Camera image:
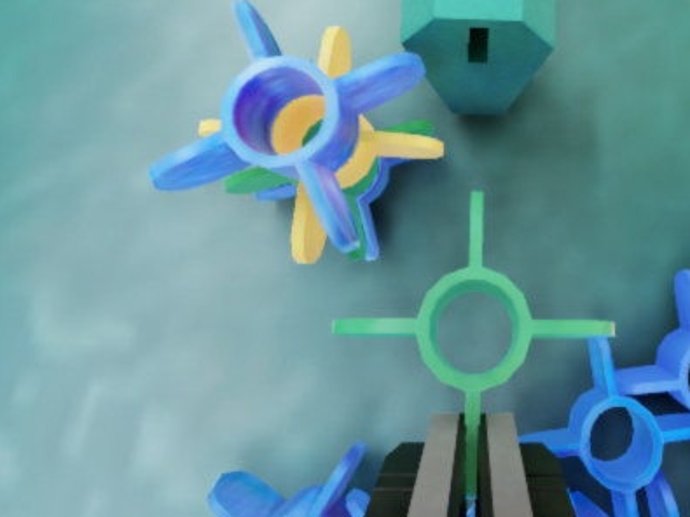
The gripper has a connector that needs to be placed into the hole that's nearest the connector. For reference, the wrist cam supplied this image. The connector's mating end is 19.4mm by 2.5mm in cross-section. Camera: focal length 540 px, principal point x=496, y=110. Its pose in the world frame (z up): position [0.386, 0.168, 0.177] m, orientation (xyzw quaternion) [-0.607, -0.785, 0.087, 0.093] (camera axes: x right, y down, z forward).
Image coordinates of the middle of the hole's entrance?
x=477, y=46

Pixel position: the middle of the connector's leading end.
x=477, y=194

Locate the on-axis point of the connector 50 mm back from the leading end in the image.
x=471, y=454

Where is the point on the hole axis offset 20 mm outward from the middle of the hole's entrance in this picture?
x=475, y=133

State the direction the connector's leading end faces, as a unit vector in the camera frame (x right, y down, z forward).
[0.00, -0.91, 0.42]

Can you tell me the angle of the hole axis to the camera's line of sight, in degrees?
68.9°

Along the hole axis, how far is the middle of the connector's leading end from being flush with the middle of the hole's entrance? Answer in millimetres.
32.0 mm

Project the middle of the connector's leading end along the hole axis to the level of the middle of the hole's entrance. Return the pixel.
x=481, y=60

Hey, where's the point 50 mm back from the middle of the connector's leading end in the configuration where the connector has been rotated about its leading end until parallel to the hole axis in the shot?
x=469, y=442

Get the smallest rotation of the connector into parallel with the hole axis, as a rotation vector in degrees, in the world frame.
[-2, 10, -1]

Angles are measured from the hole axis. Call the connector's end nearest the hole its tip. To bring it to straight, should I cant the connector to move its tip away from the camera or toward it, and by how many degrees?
Tip toward the camera, 10.4°

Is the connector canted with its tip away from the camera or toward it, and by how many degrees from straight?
Tip away from the camera, 10.4°

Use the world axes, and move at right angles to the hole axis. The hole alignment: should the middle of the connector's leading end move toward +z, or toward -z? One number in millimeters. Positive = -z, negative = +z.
-8.9

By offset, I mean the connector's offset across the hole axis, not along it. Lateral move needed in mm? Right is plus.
-0.9 mm

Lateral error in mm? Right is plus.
0.9 mm

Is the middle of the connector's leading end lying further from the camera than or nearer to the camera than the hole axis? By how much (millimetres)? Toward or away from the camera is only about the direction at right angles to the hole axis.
further, 8.9 mm

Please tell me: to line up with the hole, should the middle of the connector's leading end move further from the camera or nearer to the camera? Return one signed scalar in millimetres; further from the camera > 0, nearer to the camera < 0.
-8.9

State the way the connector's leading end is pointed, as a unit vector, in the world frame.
[-0.96, -0.23, -0.18]

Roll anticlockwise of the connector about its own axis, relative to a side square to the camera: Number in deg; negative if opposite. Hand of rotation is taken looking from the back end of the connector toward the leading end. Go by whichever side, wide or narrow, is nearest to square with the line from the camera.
0.2

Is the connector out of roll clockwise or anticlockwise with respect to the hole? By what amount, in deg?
anticlockwise, 0.2°

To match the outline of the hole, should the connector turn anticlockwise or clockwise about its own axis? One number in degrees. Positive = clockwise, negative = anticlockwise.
0.2

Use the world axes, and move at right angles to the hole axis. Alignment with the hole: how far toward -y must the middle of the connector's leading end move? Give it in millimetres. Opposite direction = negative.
0.8
